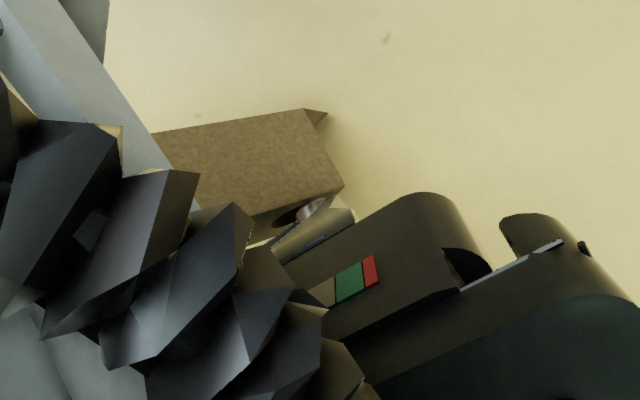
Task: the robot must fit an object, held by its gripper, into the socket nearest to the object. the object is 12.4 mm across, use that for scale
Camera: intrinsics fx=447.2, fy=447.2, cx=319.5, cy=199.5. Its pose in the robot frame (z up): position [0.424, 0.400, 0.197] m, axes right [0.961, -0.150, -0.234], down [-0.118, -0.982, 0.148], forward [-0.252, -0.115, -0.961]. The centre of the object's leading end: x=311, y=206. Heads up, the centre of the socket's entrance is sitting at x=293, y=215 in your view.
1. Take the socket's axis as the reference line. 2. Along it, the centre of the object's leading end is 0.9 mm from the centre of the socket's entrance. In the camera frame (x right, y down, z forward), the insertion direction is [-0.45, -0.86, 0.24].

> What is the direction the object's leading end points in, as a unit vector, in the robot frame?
[-0.39, 0.88, -0.28]

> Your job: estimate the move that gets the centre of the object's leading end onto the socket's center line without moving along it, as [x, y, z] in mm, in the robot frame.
[-6.7, -3.2, -0.8]

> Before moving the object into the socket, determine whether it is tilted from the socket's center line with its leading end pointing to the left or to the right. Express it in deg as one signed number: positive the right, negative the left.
1

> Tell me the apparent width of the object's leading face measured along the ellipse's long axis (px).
37 px

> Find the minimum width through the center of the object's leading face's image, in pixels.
10 px

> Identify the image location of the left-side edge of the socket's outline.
x=271, y=227

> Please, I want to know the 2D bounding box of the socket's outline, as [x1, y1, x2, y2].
[270, 202, 316, 228]

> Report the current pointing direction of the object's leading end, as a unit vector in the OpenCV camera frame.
[-0.44, -0.85, 0.27]

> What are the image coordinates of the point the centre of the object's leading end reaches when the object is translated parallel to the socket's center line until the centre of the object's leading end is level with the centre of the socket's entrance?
x=310, y=204
